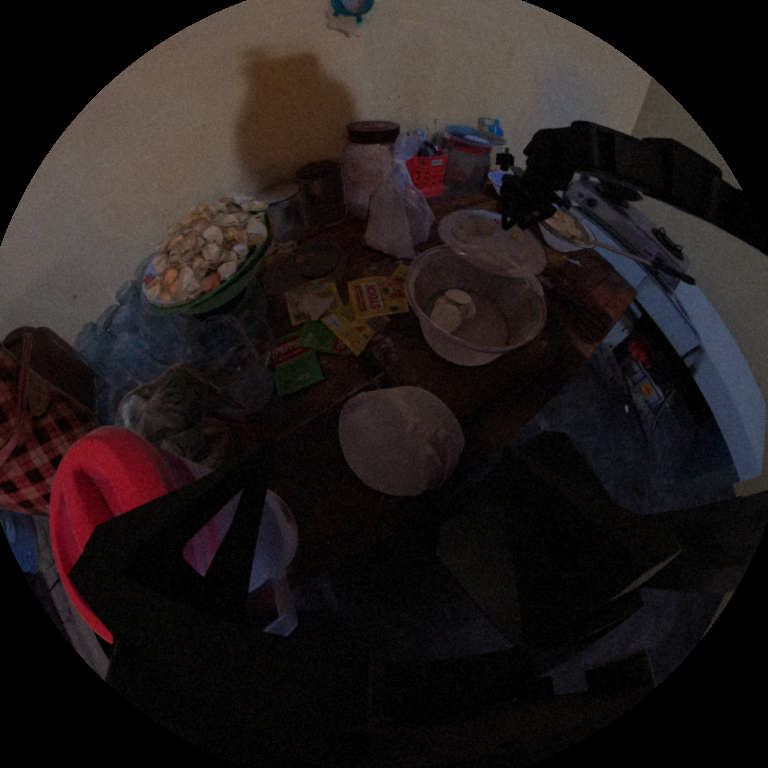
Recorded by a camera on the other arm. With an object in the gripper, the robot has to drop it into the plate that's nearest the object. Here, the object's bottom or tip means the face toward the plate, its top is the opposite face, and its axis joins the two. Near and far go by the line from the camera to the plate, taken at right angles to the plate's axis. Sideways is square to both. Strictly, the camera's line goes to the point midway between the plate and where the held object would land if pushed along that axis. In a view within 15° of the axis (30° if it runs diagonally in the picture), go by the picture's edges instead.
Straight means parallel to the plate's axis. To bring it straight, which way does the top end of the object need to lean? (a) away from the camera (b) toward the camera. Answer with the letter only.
a
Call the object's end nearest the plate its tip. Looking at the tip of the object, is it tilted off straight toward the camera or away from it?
Away
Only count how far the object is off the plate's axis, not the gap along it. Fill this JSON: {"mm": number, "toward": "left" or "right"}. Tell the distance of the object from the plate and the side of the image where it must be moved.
{"mm": 24.9, "toward": "left"}
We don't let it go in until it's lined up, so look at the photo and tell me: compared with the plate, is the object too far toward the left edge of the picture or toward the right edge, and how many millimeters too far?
Toward the right edge, 24.9 mm
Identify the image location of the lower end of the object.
(513,232)
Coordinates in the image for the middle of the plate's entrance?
(497,240)
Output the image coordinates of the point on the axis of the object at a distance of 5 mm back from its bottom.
(514,230)
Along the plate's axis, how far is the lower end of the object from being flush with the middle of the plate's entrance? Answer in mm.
29.0 mm
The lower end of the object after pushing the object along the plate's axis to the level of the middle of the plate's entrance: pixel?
(509,244)
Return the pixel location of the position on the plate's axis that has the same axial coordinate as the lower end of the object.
(501,228)
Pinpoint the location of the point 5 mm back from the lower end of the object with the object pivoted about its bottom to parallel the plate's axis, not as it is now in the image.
(514,230)
